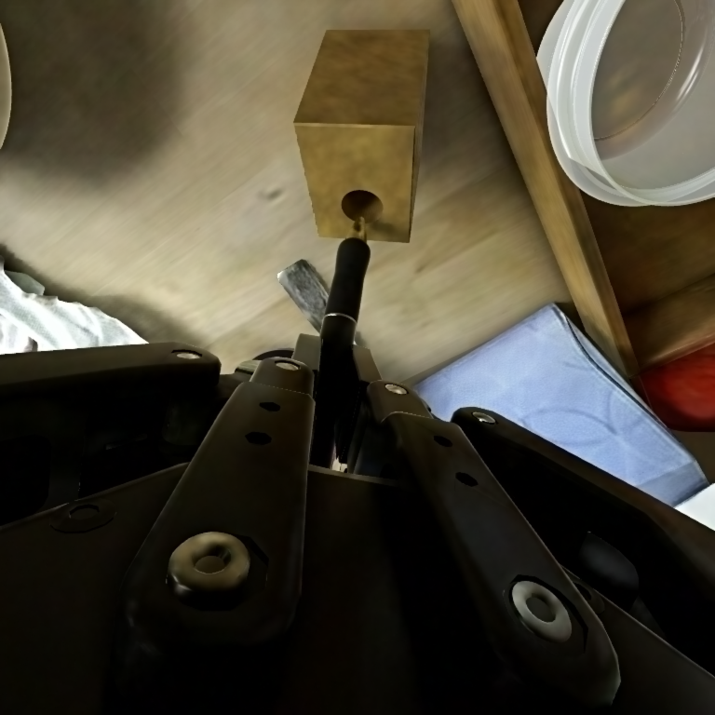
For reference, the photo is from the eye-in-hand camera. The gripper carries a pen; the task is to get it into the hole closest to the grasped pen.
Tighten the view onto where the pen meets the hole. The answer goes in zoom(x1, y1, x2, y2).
zoom(310, 160, 460, 310)
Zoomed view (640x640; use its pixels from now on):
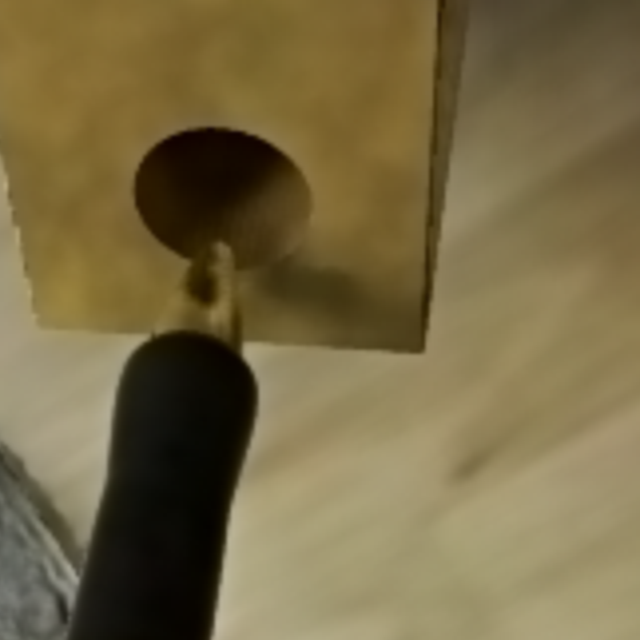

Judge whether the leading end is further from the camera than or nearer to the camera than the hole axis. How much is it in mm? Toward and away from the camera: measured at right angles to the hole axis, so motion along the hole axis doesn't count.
further, 4.9 mm

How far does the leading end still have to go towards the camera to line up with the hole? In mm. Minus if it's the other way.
4.9
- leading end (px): (217, 251)
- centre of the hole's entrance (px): (223, 202)
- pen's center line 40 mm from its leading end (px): (141, 625)
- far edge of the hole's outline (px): (209, 267)
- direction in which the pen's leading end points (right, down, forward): [0.15, -0.89, 0.43]
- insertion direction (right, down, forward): [0.16, -0.89, 0.44]
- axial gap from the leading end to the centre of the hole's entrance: 0.9 mm
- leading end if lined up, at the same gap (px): (221, 209)
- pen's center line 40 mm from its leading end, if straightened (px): (139, 624)
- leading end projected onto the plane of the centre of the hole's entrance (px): (218, 243)
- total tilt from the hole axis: 0°
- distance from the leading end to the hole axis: 4.9 mm
